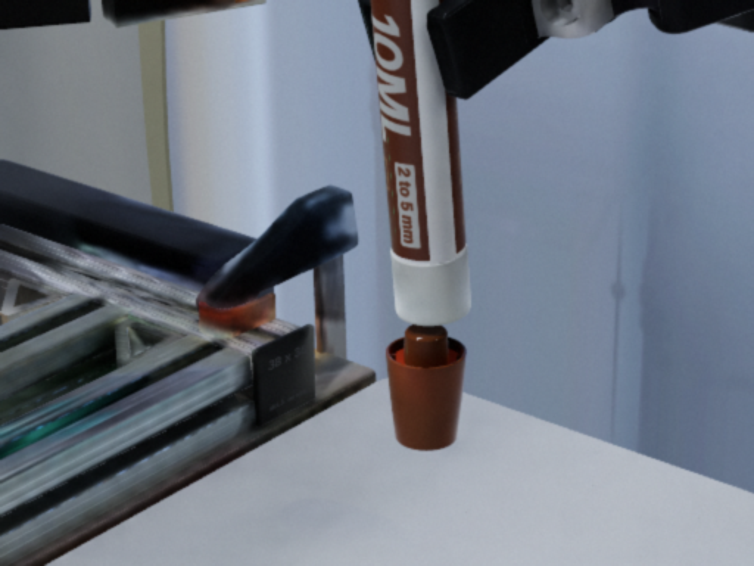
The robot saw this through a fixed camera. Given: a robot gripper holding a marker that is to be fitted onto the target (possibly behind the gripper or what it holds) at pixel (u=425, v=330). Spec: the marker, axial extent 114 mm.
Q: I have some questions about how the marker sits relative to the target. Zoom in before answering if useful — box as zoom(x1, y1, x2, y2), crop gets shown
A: zoom(340, 140, 540, 340)
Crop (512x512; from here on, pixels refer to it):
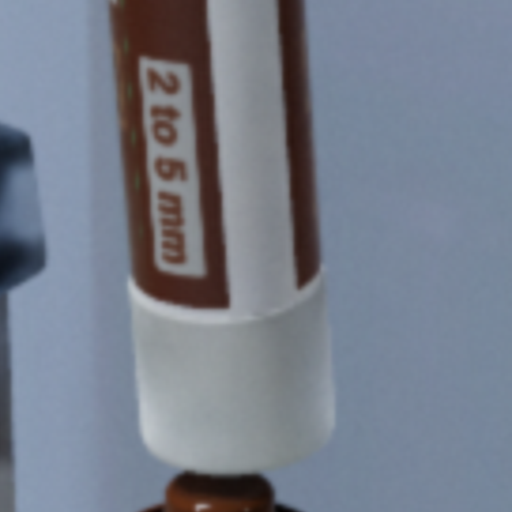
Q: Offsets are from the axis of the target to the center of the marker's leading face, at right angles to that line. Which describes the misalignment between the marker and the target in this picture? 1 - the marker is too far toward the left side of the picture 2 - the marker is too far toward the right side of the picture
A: 2
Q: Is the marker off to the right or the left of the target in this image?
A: The right
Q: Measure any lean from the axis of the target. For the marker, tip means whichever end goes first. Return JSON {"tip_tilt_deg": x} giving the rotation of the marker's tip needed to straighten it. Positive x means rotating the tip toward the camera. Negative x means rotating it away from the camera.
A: {"tip_tilt_deg": 4}
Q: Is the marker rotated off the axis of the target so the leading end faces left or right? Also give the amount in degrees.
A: Right, 4°
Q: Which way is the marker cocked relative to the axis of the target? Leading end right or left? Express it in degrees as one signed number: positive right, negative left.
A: 4
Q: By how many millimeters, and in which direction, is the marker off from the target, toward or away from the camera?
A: 5.7 mm away from the camera
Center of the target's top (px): (219, 485)
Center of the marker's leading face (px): (238, 429)
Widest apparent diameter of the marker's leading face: 194 px
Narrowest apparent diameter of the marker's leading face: 92 px
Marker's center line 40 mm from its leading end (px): (208, 31)
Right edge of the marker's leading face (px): (335, 424)
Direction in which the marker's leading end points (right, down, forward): [0.08, 0.88, 0.46]
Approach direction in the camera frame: [0.01, 0.92, 0.40]
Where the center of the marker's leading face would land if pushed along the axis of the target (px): (238, 459)
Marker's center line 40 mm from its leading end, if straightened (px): (238, 18)
